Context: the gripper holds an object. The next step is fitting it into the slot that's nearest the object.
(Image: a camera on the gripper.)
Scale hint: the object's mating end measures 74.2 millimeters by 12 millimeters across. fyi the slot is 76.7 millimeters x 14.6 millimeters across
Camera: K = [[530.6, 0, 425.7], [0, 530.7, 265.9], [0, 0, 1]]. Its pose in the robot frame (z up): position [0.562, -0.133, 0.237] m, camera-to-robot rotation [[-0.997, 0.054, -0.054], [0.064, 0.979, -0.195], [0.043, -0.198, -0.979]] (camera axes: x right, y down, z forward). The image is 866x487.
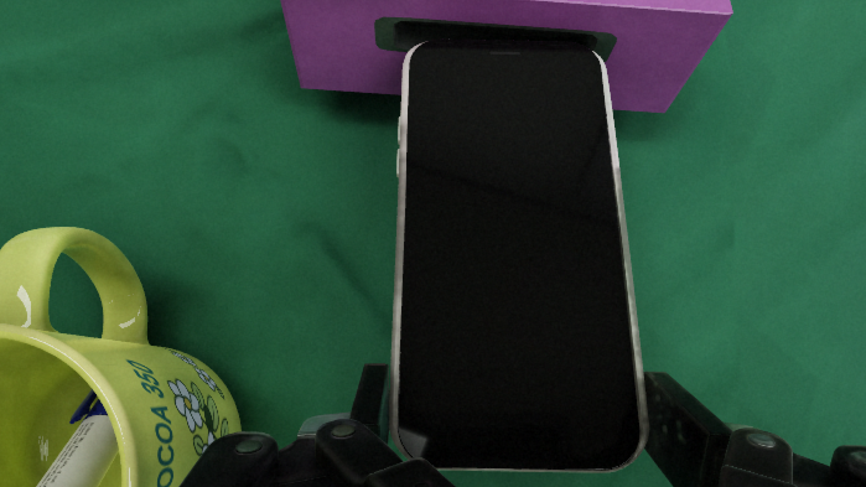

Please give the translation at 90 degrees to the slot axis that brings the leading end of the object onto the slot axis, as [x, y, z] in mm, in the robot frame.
[3.1, -0.2, -0.6]
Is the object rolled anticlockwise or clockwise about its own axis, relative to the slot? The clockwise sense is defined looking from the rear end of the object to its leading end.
anticlockwise
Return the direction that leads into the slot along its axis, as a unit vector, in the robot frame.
[-0.12, -0.97, -0.22]
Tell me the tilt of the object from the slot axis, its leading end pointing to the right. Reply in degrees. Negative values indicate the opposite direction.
-1
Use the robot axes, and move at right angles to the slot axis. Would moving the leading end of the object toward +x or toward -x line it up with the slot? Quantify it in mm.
3.1 mm +x
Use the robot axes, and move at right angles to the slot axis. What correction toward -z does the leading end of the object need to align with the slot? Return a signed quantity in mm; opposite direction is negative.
+0.6
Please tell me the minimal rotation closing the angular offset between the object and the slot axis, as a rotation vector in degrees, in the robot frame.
[5, 0, -1]
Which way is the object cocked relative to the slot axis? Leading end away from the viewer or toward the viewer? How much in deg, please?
5 degrees toward
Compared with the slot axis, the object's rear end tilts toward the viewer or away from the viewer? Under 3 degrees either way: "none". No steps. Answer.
away
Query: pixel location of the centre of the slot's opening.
(494, 42)
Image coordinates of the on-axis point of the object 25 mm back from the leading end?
(504, 103)
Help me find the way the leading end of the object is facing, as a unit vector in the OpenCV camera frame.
[0.02, -0.94, 0.33]
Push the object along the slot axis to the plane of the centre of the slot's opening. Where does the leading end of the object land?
(502, 42)
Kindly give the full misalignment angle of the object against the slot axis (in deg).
5
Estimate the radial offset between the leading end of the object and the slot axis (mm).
3.1
